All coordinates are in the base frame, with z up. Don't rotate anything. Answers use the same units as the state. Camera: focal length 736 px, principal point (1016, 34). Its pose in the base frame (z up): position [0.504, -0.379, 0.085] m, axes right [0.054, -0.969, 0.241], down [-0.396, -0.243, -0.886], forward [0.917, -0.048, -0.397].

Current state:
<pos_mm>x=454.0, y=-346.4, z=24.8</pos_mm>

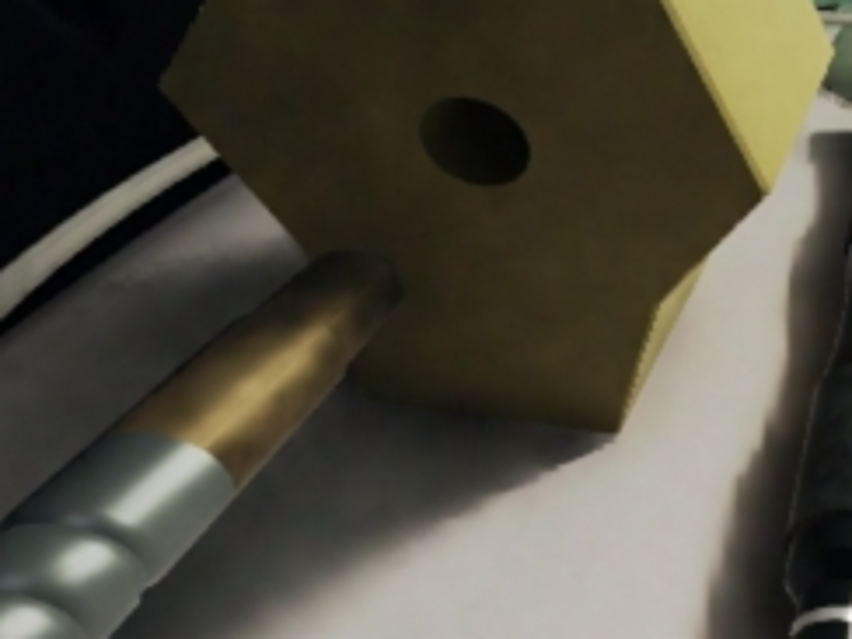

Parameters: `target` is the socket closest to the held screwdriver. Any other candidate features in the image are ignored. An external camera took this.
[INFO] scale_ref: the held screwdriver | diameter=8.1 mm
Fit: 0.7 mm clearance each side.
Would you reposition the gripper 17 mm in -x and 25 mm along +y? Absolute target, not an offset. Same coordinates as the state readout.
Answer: x=437.0, y=-321.4, z=24.8
